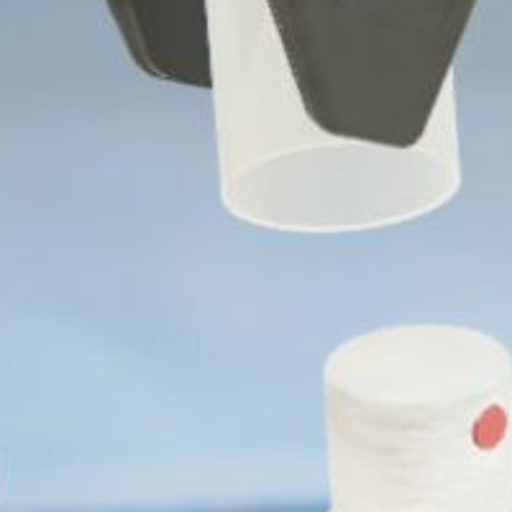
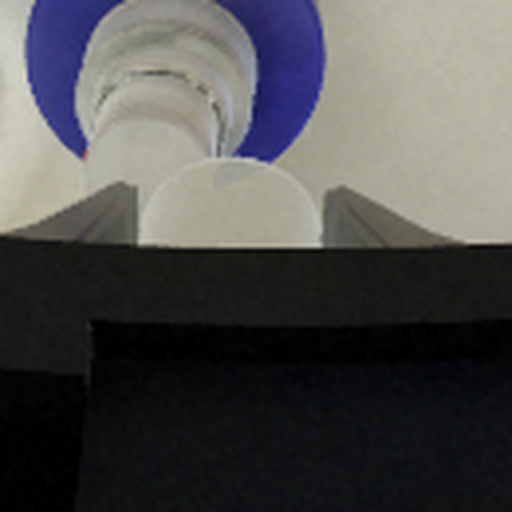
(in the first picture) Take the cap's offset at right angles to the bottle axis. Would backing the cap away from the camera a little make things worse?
Yes
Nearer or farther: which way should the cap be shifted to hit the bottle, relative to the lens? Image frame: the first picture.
Nearer
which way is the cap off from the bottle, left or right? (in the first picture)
left
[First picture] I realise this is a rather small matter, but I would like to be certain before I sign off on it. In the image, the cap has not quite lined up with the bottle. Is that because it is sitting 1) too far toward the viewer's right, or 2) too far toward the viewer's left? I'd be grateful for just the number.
2
